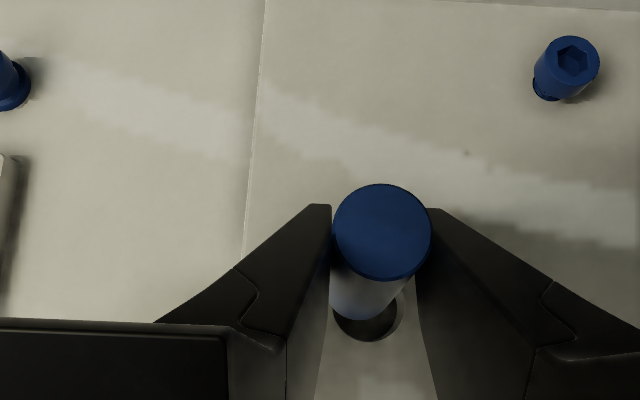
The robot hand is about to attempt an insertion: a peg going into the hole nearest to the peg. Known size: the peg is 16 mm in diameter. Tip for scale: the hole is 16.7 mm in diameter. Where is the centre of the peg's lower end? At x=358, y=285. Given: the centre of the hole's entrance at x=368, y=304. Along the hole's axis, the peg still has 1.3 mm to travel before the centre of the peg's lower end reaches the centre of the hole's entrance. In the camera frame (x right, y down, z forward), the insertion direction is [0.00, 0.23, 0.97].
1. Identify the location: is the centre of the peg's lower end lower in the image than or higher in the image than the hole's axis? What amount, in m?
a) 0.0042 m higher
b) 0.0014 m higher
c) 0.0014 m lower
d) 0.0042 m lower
a
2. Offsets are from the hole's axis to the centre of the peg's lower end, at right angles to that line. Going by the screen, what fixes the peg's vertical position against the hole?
Bring it lower
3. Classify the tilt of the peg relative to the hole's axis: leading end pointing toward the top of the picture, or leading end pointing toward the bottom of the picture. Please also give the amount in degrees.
Down, 5°
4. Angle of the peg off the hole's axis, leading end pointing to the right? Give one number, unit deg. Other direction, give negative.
-1
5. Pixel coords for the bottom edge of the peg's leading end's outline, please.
x=359, y=320
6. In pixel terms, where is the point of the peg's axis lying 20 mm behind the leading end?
x=366, y=268
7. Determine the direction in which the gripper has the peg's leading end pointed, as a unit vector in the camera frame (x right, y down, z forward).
[-0.02, 0.31, 0.95]
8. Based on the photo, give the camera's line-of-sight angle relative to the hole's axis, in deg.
6°
